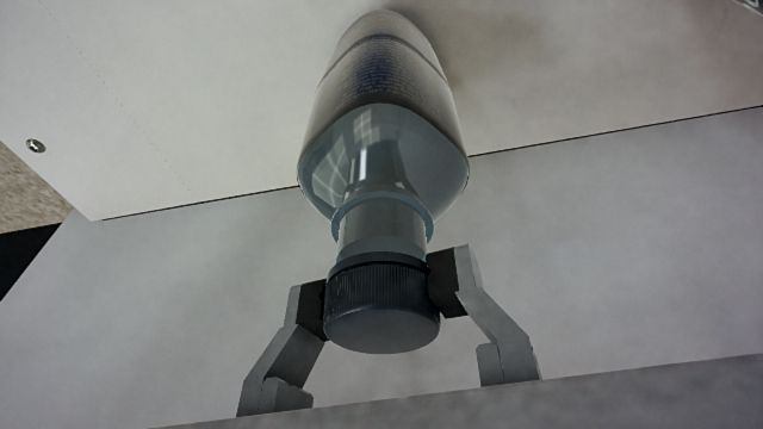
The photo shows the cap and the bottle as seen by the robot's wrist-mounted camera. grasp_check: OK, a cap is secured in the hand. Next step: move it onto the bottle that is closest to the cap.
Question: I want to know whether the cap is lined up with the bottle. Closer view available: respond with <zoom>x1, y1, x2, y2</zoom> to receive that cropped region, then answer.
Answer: <zoom>290, 200, 480, 390</zoom>
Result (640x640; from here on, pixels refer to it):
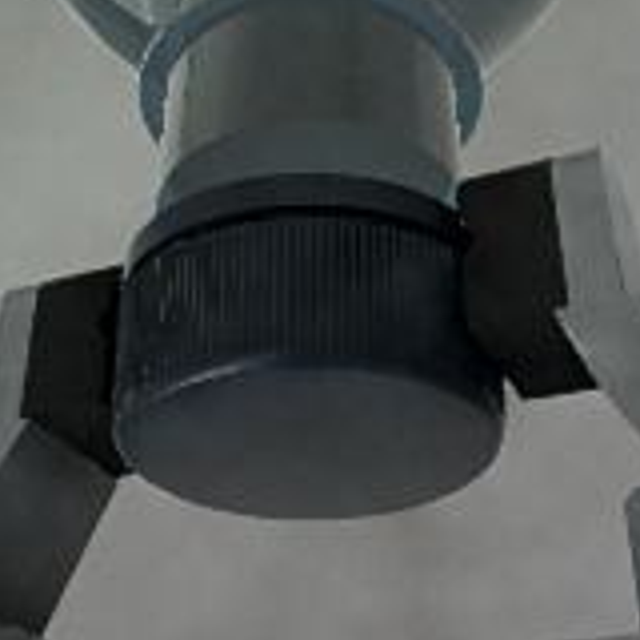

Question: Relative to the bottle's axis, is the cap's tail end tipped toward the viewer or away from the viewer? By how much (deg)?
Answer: Away, 4.3 degrees

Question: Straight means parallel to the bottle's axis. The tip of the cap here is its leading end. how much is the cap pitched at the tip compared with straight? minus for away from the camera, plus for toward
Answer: +4.3°

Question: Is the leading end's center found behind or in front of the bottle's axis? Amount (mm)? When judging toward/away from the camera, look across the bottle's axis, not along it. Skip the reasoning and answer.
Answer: Behind, 5.1 mm

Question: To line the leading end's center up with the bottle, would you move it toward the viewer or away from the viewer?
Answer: Toward

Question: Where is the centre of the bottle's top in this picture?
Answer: [310, 222]

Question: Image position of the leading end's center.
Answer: [309, 278]

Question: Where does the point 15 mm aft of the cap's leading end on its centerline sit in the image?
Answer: [309, 413]

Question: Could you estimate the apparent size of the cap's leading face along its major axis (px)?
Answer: 371 px

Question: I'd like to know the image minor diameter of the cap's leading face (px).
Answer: 189 px

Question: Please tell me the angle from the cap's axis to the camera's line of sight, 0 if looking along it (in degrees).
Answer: 60.1 degrees

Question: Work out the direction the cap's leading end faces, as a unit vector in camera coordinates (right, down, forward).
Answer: [0.00, -0.77, 0.64]

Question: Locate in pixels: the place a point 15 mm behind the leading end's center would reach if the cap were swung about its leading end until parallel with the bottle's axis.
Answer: [309, 408]
